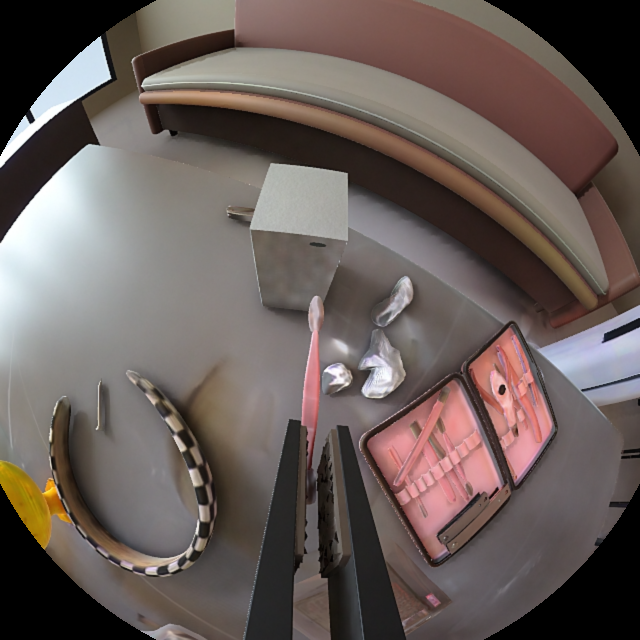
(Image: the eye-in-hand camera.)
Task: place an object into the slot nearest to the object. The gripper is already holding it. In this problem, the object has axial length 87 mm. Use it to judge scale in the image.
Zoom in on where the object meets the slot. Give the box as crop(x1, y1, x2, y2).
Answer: crop(220, 190, 370, 340)
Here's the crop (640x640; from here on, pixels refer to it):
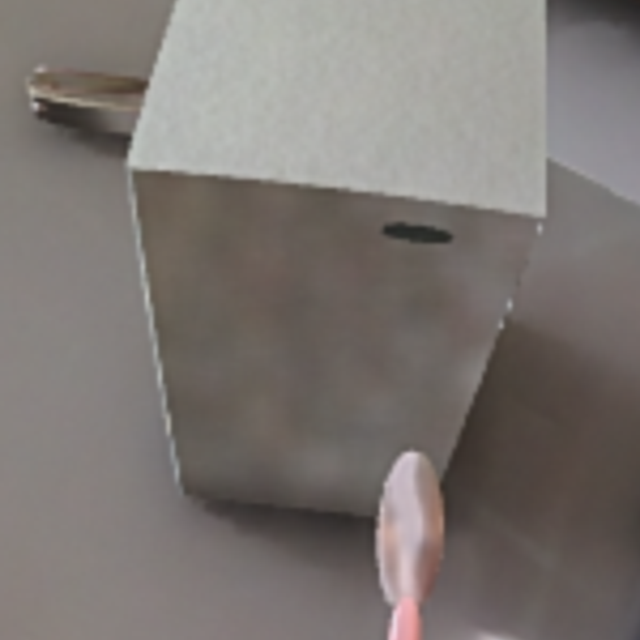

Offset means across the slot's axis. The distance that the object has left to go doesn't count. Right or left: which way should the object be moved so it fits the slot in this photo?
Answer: left

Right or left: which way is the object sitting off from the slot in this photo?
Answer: right

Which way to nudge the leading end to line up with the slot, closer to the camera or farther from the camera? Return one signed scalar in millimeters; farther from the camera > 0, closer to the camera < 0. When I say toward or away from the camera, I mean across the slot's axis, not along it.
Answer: -7.0

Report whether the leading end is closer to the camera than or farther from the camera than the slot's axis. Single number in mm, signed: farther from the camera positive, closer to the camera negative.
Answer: 7.0

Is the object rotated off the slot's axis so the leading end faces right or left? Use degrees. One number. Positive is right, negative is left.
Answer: -1

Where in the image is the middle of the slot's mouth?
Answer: [417, 233]

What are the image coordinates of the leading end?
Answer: [414, 455]

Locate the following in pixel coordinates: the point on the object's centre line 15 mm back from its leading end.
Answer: [407, 593]

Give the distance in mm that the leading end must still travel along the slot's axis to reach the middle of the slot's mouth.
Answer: 23.2 mm

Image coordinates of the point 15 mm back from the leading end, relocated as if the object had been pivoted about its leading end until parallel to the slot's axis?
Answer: [404, 593]

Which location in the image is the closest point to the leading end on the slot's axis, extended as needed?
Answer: [402, 423]

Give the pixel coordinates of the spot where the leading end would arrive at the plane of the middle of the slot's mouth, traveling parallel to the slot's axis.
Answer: [428, 272]
